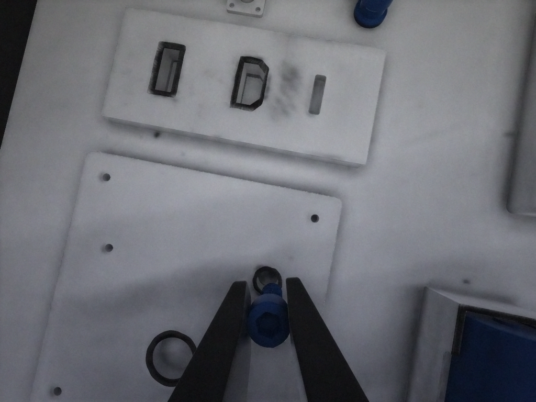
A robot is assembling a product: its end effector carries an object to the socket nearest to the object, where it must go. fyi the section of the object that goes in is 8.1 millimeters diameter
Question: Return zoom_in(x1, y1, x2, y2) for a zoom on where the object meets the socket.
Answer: zoom_in(210, 250, 310, 350)
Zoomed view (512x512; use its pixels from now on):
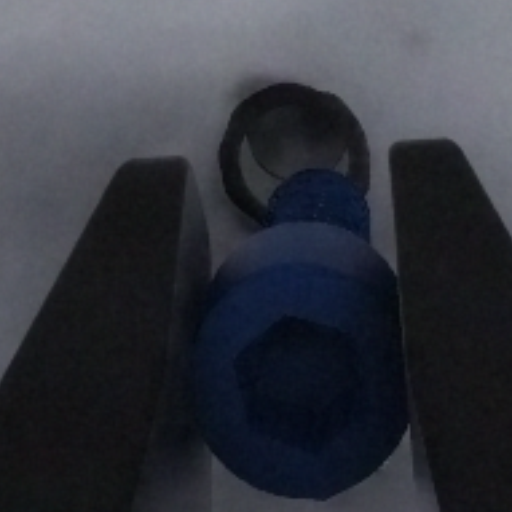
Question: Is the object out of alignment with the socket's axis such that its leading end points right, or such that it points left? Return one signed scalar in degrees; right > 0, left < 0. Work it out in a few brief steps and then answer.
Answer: Leading end at (317, 219)
20 mm back along its center line: (306, 324)
If it were straight, that would be at (312, 327)
The difference has a component of 6.2 px left
At about 16.36 px/mm, that's 6.2 / 16.36 = 0.4 mm
Its rear end leans asin(0.4 / 20) = 1° that way, so its leading end points right
So: 1
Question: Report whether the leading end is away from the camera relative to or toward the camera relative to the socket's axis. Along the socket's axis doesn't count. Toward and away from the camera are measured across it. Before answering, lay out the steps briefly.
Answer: Leading end at (317, 219), socket at (293, 161)
Gap along the axis ≈ 2.5 mm
Pushed straight in, it lands at (318, 209)
Its miss has a component of 45.6 px away from the camera
Scale that way ≈ 12.78 px/mm
Offset = 45.6 / 12.78 = 3.6 mm
So: away
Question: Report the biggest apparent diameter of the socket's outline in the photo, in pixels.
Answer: 111 px
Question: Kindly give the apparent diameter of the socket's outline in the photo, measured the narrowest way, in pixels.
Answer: 107 px
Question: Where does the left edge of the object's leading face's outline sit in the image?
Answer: (265, 214)
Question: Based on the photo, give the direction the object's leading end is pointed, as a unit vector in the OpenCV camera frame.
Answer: [0.05, 0.06, 1.00]
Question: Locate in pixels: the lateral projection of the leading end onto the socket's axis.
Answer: (292, 170)
